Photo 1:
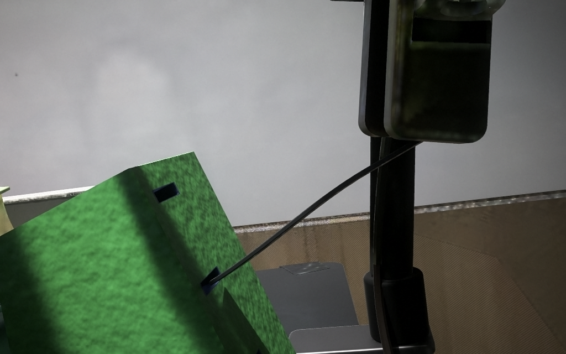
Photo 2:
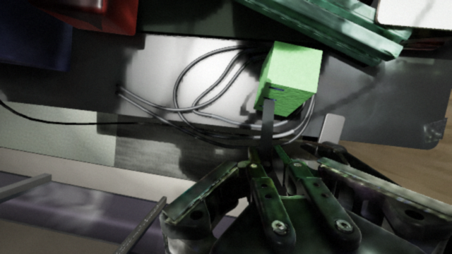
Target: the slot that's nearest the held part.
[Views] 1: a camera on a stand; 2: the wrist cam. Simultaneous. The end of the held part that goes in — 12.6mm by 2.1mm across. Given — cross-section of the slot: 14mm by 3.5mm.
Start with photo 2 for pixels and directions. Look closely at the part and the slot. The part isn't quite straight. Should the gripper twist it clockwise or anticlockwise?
anticlockwise
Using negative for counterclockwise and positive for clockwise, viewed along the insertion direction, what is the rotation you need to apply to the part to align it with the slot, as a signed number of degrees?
-7.7°
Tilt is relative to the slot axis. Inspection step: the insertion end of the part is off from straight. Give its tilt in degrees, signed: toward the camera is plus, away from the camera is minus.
-7.9°
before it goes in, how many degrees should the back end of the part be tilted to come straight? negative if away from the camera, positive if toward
-7.9°
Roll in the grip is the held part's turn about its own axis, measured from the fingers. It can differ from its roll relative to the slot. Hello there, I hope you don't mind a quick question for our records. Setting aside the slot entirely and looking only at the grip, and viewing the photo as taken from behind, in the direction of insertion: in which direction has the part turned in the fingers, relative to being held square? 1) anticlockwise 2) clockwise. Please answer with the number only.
2
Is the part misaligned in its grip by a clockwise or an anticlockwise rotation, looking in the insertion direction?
Clockwise
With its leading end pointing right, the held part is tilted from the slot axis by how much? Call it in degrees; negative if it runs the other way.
-5.3
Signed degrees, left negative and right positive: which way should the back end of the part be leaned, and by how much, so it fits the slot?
-5.3°
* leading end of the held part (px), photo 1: (215, 280)
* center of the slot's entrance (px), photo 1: (211, 280)
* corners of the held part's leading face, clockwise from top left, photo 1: (207, 282), (220, 274), (222, 278), (210, 286)
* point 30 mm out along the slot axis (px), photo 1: (311, 235)
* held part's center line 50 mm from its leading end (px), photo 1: (371, 175)
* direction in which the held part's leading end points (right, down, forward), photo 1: [-0.81, 0.56, 0.14]
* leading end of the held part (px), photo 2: (269, 99)
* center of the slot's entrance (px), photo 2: (269, 98)
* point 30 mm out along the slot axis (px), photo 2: (264, 124)
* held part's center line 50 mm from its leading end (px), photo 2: (265, 141)
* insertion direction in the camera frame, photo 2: [0.24, -0.95, 0.21]
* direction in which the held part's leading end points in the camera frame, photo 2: [0.17, -0.92, 0.36]
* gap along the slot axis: 0.9 mm
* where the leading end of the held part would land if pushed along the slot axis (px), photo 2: (269, 99)
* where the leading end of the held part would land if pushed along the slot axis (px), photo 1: (212, 281)
